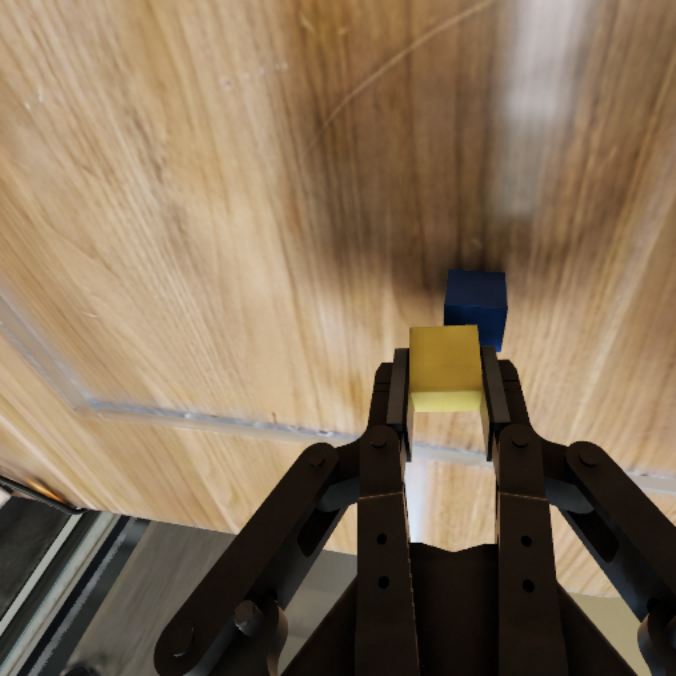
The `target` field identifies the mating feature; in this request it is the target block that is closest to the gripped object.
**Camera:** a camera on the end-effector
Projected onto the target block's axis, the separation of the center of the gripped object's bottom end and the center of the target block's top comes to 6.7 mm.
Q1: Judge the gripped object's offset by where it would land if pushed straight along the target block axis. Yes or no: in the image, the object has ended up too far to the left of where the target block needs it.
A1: Yes

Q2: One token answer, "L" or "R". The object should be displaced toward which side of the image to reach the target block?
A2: R

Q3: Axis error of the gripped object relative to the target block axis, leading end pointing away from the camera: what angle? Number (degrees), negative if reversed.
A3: -20

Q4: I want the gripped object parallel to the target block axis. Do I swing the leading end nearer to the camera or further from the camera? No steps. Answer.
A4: Further

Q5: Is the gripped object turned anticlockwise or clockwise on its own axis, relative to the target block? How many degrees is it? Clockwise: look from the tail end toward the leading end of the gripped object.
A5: Anticlockwise, 2°

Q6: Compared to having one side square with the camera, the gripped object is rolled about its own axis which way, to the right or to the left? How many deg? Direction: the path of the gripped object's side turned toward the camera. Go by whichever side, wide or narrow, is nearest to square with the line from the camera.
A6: 0°
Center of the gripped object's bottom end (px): [443, 339]
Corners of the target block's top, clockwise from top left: [443, 304], [508, 308], [501, 353], [441, 348]
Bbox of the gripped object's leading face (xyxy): [409, 324, 477, 353]
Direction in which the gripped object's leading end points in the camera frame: [0.01, -0.85, 0.53]
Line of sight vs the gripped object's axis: 65°
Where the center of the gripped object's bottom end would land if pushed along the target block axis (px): [444, 328]
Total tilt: 21°
